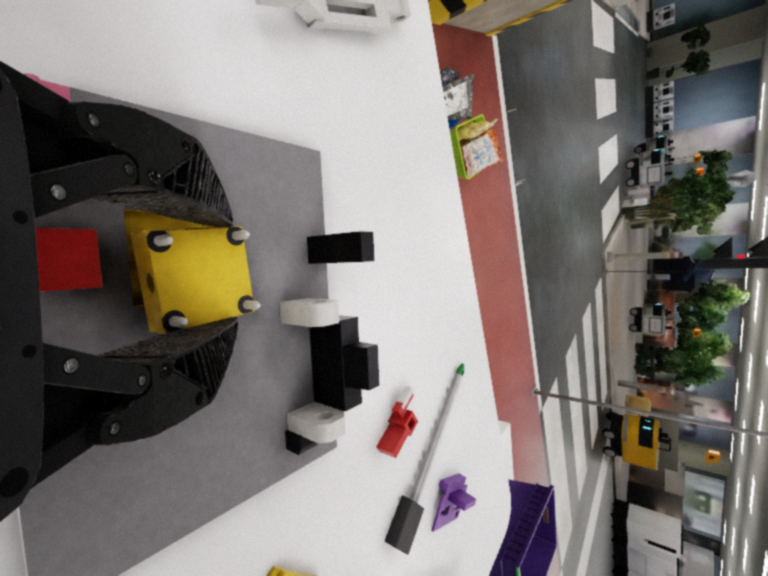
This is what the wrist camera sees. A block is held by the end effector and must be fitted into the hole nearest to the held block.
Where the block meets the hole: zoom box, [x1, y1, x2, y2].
[0, 150, 280, 430]
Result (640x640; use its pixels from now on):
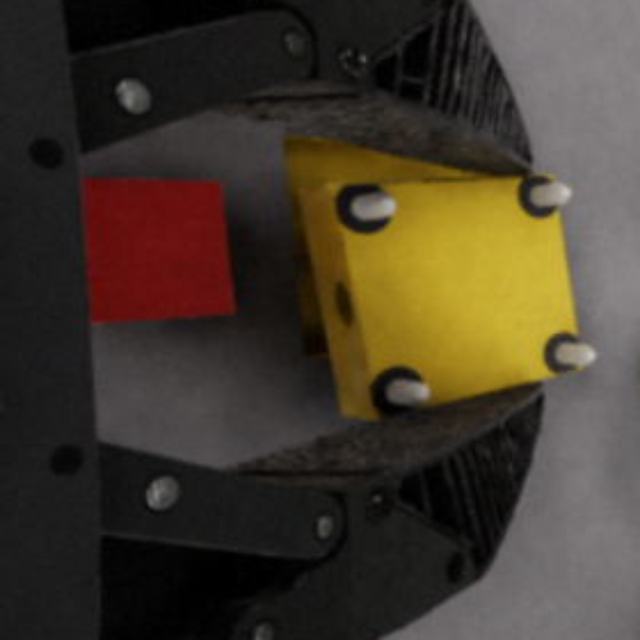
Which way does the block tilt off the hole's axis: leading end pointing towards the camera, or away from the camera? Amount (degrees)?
towards, 1°
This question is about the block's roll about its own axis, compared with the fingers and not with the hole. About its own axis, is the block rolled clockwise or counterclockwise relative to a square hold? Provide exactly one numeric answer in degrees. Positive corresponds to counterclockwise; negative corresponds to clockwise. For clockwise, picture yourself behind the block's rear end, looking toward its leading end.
7
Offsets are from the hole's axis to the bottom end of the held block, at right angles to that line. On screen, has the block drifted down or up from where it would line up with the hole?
Down
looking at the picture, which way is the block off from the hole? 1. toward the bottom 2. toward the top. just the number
1
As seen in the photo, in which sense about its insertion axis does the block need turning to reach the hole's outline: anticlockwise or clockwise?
clockwise
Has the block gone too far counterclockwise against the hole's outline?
Yes
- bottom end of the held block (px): [432, 288]
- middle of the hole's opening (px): [413, 245]
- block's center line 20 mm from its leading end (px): [475, 287]
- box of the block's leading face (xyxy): [295, 181, 542, 413]
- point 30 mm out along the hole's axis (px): [475, 240]
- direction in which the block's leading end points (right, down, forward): [-0.78, -0.01, 0.62]
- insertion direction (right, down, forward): [-0.77, -0.02, 0.63]
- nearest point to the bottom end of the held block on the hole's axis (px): [430, 243]
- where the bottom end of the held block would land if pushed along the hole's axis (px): [415, 288]
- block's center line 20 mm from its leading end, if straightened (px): [474, 288]
